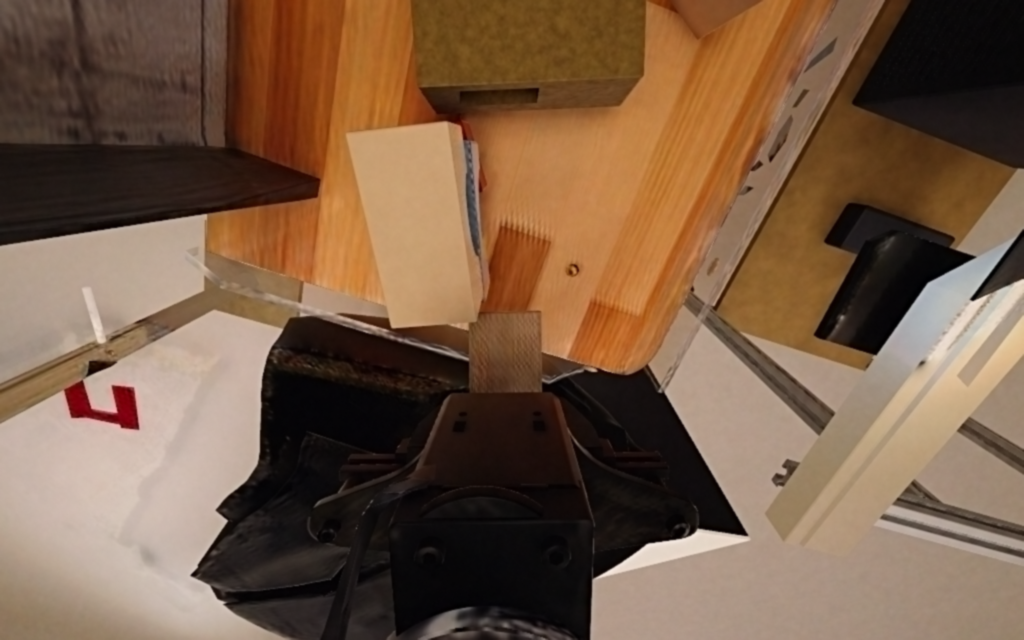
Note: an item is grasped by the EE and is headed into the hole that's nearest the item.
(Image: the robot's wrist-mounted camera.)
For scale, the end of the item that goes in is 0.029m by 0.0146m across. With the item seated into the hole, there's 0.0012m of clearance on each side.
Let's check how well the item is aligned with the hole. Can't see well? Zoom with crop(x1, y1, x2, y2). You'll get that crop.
crop(220, 0, 700, 480)
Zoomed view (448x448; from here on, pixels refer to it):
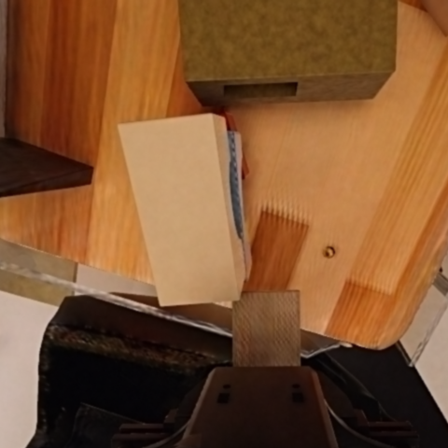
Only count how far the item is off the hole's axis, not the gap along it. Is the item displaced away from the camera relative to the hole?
No
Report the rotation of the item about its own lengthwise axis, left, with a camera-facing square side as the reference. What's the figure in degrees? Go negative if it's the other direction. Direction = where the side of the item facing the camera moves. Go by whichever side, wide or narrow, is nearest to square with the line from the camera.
+0.8
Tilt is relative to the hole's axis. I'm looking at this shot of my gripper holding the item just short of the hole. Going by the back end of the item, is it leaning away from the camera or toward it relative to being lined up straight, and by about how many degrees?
Toward the camera, 9.3°
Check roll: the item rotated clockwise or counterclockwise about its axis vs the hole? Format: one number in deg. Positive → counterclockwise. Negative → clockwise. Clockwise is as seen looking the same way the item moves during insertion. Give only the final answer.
-1.6
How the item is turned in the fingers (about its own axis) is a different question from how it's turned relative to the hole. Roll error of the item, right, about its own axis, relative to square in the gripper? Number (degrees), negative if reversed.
+0.3
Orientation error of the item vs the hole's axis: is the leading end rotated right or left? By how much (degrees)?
right, 1.2 deg
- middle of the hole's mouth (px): (259, 91)
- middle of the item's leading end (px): (266, 290)
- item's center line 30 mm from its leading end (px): (267, 357)
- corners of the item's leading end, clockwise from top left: (231, 291), (235, 290), (297, 289), (300, 290)
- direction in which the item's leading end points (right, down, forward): [-0.02, -1.00, -0.04]
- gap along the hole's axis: 83.1 mm
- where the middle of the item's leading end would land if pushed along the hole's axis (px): (258, 85)
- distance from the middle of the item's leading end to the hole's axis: 6.7 mm
